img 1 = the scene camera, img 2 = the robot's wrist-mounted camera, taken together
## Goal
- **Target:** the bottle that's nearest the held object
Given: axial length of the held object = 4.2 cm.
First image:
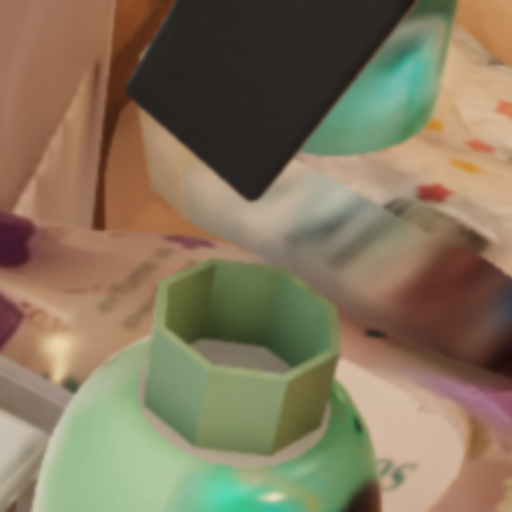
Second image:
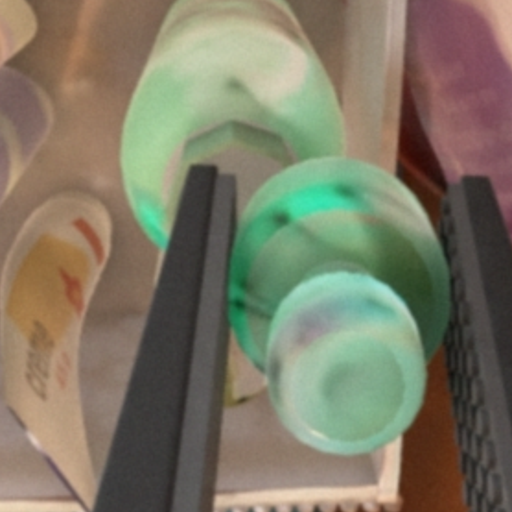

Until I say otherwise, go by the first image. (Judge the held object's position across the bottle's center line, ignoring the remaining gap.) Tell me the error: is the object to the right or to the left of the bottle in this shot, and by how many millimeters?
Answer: To the right, 2.5 millimeters

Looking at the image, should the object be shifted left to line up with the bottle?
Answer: Yes

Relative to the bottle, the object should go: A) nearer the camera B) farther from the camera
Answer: A

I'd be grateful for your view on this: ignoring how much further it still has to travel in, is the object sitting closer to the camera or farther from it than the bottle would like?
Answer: farther

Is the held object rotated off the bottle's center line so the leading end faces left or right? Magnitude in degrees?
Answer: 4° right

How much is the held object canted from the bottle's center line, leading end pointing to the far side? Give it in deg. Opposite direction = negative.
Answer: +4

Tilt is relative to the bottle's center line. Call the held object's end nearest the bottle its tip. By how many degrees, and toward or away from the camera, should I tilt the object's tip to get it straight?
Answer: 4 degrees, toward the camera.
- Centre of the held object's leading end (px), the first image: (315, 85)
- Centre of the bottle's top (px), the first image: (248, 316)
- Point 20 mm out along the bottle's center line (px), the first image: (273, 197)
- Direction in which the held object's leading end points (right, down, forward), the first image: [-0.10, 0.67, 0.74]
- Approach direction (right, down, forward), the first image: [-0.18, 0.70, 0.69]
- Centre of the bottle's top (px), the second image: (237, 208)
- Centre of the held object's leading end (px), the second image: (334, 256)
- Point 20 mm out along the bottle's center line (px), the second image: (239, 250)
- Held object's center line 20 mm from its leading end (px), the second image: (339, 307)
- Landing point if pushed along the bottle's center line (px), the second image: (316, 195)
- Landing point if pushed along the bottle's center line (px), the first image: (278, 258)
